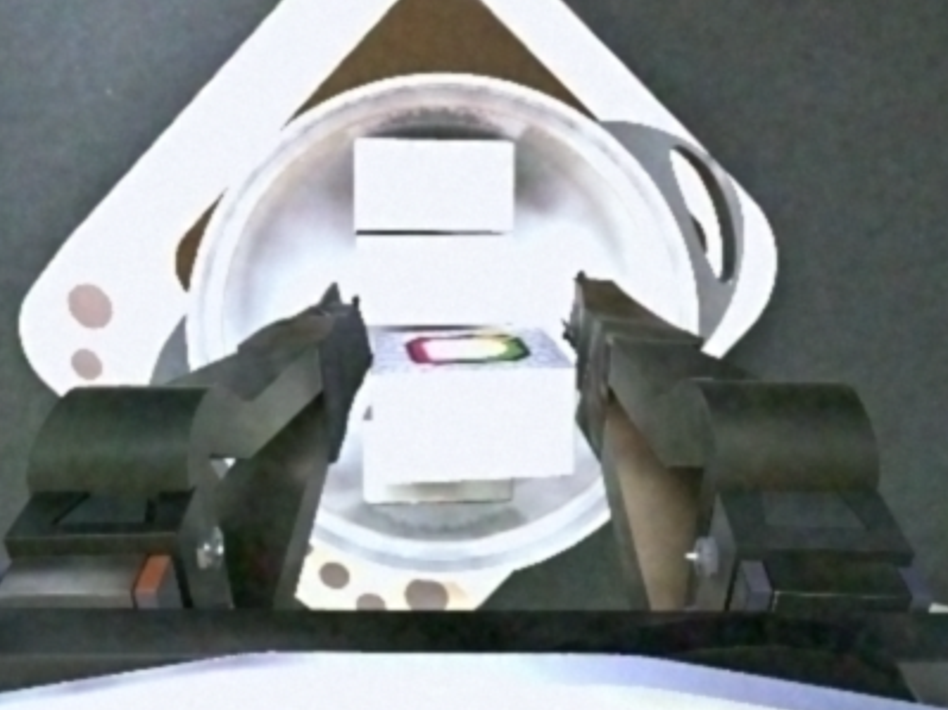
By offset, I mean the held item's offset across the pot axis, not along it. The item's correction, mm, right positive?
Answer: -2.8 mm
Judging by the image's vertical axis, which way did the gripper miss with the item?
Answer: Down
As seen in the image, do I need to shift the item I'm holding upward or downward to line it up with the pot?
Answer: upward
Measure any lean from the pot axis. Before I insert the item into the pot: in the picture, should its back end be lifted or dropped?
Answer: Lifted
